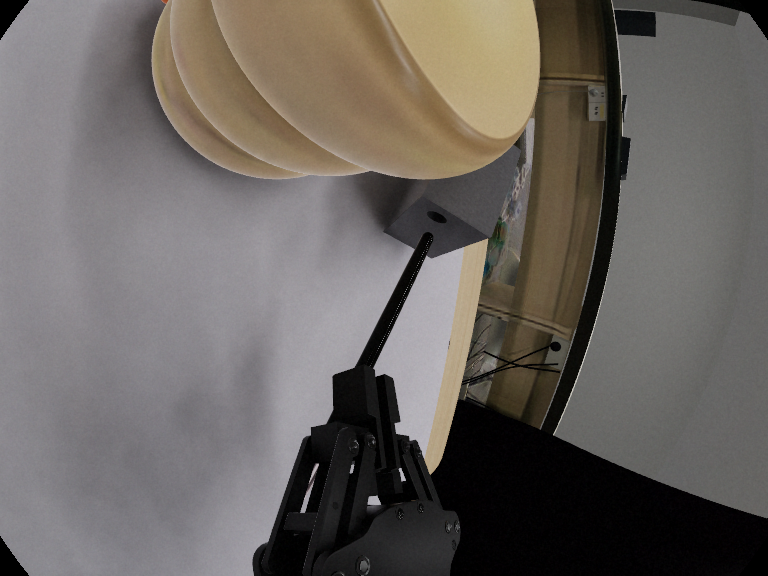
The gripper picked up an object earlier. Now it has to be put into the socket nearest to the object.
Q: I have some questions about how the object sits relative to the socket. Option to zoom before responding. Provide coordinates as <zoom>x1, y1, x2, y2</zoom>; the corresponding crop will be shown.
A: <zoom>380, 180, 480, 280</zoom>
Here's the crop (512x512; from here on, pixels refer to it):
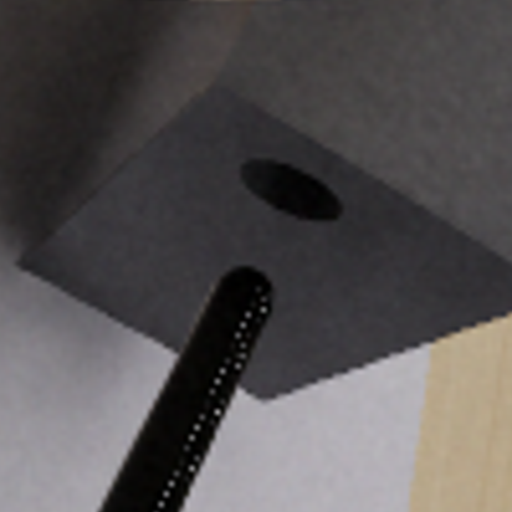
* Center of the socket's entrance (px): (290, 191)
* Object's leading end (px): (254, 272)
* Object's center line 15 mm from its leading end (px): (188, 411)
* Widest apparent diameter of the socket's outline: 111 px
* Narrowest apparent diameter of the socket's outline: 45 px
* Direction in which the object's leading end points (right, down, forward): [0.43, -0.86, 0.27]
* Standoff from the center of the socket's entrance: 5.9 mm
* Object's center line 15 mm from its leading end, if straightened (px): (187, 418)
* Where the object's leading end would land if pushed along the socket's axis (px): (280, 217)
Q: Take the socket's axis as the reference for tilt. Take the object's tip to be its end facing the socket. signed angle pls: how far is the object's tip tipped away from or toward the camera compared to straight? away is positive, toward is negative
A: +8°
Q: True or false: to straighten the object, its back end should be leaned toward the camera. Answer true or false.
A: false
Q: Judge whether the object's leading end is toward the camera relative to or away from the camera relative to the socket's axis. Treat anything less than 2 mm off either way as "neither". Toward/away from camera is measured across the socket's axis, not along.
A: Away
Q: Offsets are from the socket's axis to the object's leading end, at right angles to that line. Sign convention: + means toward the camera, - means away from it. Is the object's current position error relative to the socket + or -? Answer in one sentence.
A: The error is -.
